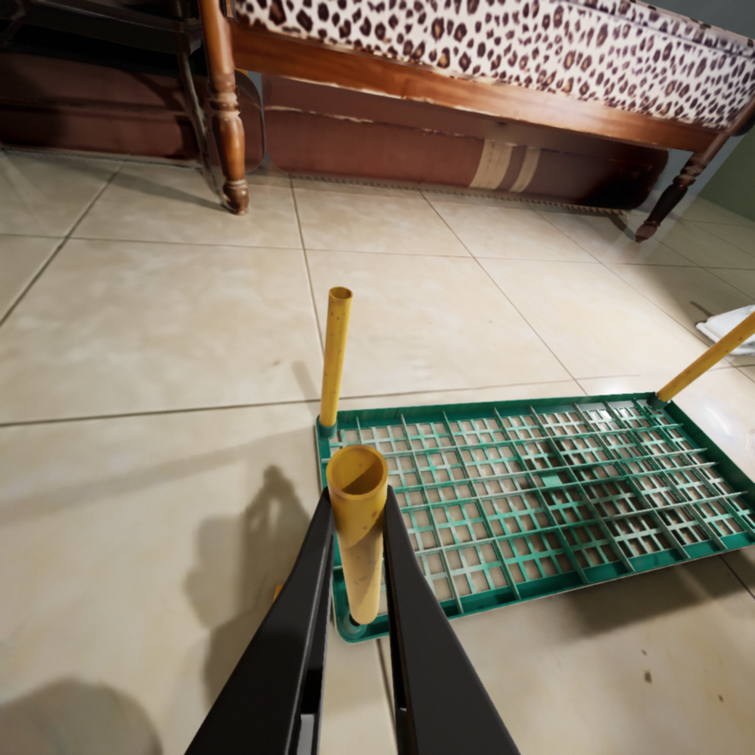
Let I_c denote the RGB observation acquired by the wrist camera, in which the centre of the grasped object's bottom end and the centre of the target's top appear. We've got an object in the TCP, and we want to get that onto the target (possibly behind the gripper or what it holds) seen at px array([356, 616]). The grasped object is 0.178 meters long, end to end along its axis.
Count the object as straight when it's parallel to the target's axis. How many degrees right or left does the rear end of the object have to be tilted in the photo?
9° right.
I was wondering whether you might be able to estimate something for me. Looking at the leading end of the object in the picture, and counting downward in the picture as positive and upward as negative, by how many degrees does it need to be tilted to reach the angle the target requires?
-3°
